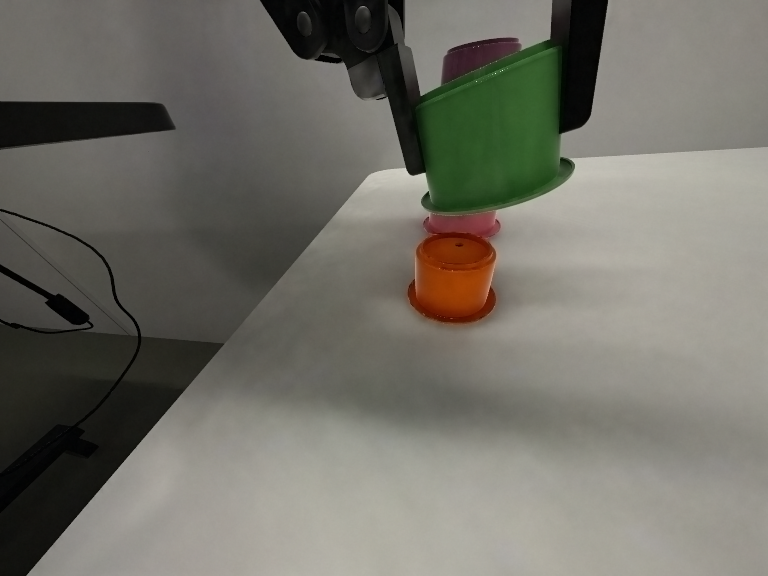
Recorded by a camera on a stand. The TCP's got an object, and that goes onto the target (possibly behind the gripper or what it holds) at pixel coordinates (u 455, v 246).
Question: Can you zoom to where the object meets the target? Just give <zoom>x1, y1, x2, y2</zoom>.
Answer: <zoom>300, 10, 630, 340</zoom>
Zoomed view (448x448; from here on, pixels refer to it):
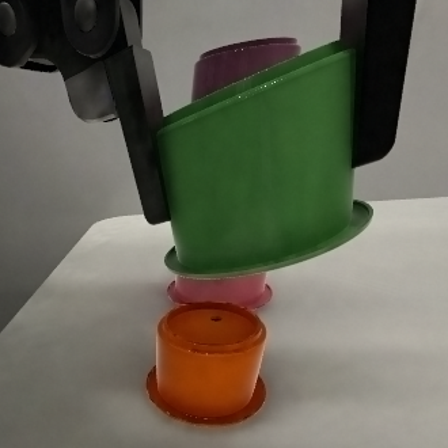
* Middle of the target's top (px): (210, 320)
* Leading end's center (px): (255, 240)
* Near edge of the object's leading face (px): (255, 276)
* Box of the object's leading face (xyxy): [166, 205, 372, 282]
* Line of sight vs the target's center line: 62 deg
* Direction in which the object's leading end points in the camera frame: [0.32, 0.78, 0.54]
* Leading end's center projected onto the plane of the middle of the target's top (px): (239, 331)
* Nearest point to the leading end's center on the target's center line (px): (220, 234)

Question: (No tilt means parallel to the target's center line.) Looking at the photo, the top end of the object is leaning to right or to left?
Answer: left

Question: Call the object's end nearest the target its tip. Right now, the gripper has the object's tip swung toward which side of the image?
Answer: Right

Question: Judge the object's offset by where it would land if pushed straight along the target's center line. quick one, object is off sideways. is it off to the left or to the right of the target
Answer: to the right

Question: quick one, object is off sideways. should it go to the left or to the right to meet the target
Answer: to the left

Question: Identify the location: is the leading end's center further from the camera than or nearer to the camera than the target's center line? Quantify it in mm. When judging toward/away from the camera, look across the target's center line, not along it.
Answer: Nearer, 6.5 mm

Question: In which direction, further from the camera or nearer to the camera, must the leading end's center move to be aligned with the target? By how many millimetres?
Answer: Further, 6.5 mm
